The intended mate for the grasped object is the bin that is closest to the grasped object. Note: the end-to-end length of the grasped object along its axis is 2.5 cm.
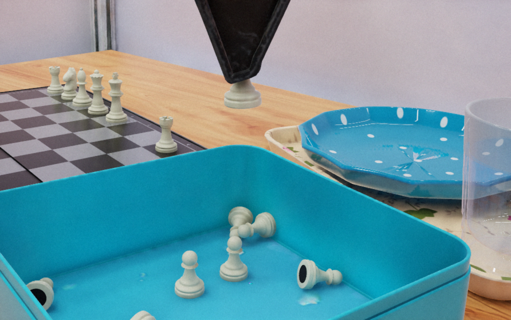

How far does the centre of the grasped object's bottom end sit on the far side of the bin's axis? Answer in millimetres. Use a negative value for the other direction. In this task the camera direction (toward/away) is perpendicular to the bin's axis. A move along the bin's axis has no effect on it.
-4.6
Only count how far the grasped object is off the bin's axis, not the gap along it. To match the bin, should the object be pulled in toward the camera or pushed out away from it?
Pushed out
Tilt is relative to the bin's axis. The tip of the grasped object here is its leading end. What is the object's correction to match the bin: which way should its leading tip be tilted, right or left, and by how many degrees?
Left, 3 degrees
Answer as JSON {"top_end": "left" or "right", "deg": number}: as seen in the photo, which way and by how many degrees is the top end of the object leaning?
{"top_end": "left", "deg": 3}
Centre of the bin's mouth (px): (209, 224)
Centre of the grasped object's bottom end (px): (242, 104)
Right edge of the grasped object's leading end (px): (261, 103)
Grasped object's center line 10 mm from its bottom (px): (242, 81)
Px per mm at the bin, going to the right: 2.1
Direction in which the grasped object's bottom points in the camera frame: [0.02, 0.94, 0.33]
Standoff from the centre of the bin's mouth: 59.8 mm
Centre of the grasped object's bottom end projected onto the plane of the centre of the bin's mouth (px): (238, 229)
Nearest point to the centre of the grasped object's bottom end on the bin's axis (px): (211, 100)
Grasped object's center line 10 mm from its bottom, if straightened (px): (243, 81)
